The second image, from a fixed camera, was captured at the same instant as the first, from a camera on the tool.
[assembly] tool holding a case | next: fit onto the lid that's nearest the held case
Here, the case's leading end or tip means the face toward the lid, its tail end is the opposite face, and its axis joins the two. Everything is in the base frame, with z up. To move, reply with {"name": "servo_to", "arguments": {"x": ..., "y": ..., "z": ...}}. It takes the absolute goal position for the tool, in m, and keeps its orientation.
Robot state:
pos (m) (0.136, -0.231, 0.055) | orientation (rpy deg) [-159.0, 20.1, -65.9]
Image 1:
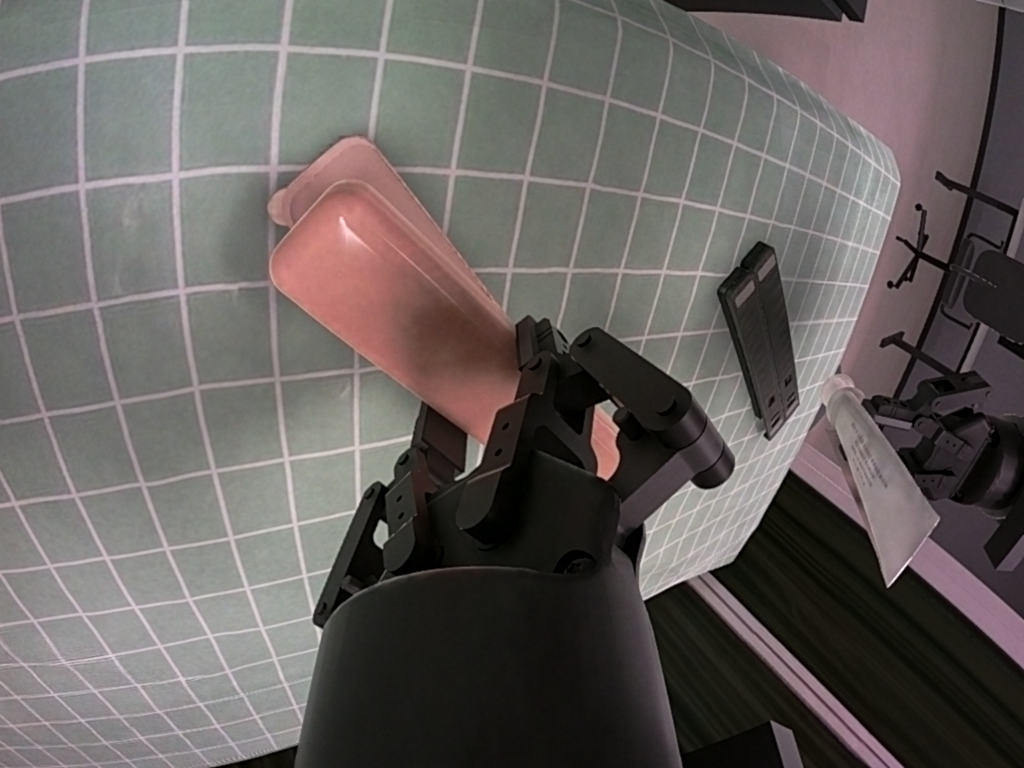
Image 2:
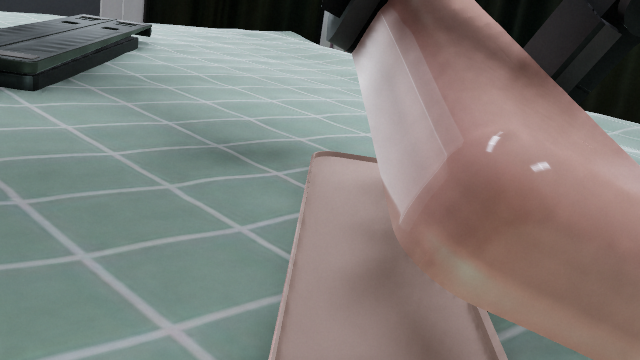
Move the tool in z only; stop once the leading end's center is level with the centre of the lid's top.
{"name": "servo_to", "arguments": {"x": 0.136, "y": -0.231, "z": 0.010}}
